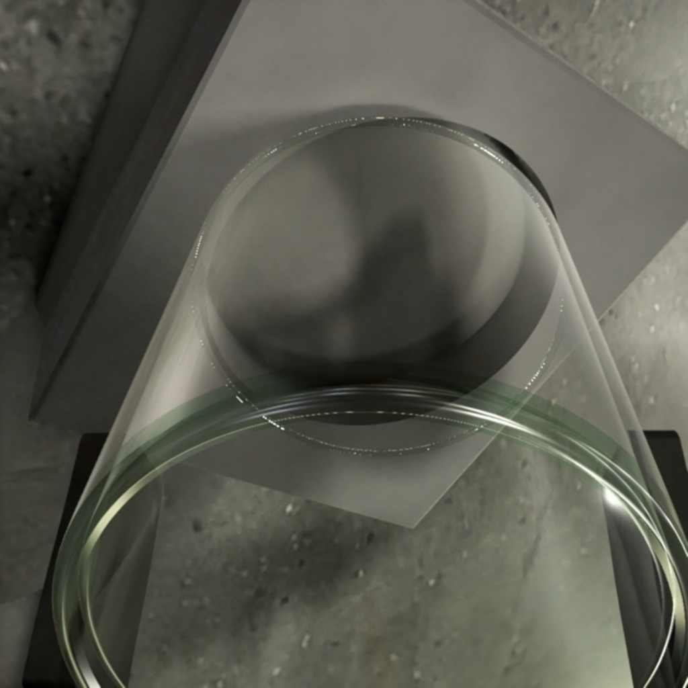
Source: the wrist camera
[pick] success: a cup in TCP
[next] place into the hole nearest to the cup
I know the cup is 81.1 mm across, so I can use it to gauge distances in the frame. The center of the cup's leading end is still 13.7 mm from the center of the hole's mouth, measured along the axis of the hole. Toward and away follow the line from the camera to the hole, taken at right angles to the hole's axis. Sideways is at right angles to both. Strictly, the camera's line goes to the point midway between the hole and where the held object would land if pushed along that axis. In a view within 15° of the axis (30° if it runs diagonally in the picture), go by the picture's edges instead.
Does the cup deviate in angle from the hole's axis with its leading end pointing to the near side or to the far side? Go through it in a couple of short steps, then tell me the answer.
Leading end at (378, 304)
50 mm back along its center line: (374, 446)
If it were straight, that would be at (445, 471)
The difference has a component of 40.7 px to the near side
At about 4.14 px/mm, that's 40.7 / 4.14 = 9.8 mm
Its rear end leans asin(9.8 / 50) = 11° that way, so its leading end points to the far side
=> Far side
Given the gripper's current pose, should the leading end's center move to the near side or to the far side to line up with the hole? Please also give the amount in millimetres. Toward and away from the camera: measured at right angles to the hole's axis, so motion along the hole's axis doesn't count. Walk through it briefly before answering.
Leading end at (378, 304), hole at (387, 292)
Gap along the axis ≈ 13.7 mm
Pushed straight in, it lands at (364, 270)
Its miss has a component of 28.5 px to the near side
Scale that way ≈ 3.51 px/mm
Offset = 28.5 / 3.51 = 8.1 mm
=> Far side, 8.1 mm
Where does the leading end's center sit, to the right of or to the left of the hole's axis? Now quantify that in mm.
Left, 3.1 mm
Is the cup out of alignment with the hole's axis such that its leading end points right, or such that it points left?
Right
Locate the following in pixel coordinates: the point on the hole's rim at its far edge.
(435, 409)
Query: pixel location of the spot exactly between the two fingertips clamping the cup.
(376, 405)
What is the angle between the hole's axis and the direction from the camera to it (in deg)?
36°
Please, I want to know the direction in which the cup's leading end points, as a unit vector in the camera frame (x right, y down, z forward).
[0.05, -0.50, 0.86]
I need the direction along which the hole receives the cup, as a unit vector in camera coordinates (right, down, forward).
[-0.19, -0.60, 0.78]
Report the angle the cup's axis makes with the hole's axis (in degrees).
15°
